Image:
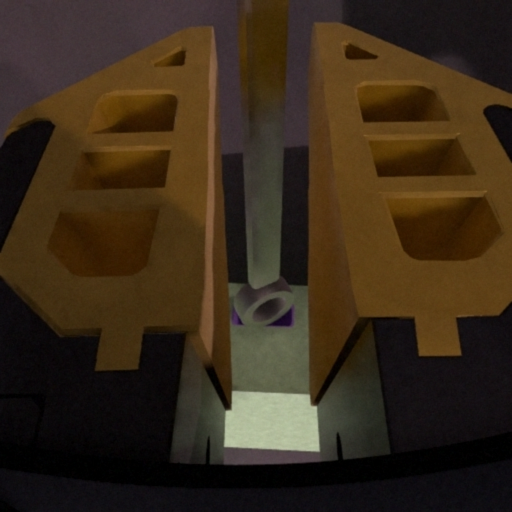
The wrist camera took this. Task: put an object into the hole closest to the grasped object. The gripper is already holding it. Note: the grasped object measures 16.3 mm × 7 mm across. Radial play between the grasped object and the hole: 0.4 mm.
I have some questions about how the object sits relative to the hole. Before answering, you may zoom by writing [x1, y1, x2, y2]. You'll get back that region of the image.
[160, 160, 360, 360]
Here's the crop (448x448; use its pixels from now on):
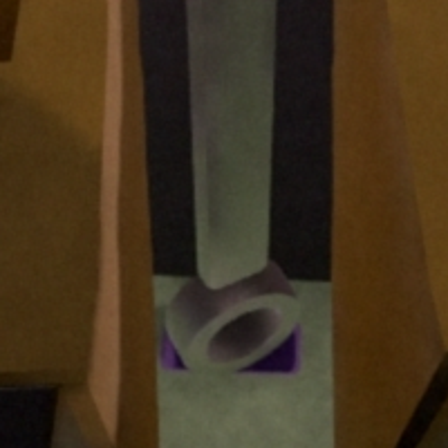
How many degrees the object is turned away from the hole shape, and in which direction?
29.4° counterclockwise
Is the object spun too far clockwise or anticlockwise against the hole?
anticlockwise
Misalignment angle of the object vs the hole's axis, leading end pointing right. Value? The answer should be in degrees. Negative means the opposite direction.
-0.7
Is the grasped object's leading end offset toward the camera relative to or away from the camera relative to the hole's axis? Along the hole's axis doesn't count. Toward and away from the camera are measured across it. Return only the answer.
toward
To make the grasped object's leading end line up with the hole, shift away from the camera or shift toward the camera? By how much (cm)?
0.17 cm away
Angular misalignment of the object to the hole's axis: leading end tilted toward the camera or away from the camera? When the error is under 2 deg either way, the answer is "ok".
ok
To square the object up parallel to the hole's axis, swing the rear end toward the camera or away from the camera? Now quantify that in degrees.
1.2 deg away
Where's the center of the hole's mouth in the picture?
[231, 345]
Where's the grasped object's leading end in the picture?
[232, 349]
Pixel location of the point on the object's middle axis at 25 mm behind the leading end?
[232, 237]
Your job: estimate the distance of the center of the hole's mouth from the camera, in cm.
16.7 cm
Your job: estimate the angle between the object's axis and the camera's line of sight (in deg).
30.5
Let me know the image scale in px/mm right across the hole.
7.6
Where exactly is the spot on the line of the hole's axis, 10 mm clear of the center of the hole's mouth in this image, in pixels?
[230, 303]
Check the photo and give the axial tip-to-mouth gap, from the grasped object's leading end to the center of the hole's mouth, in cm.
0.18
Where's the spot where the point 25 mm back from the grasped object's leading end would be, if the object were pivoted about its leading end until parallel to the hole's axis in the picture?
[229, 234]
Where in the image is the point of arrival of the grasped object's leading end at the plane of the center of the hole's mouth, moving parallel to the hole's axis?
[233, 356]
